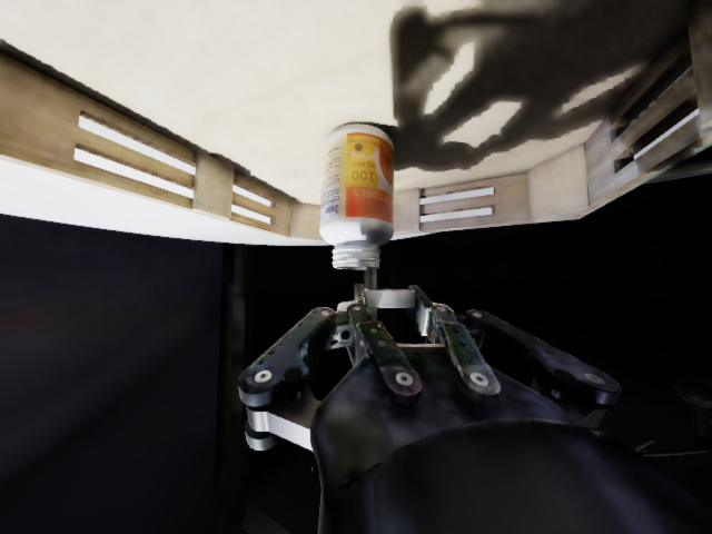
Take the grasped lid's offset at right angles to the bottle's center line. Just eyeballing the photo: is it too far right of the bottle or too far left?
It's too far right.
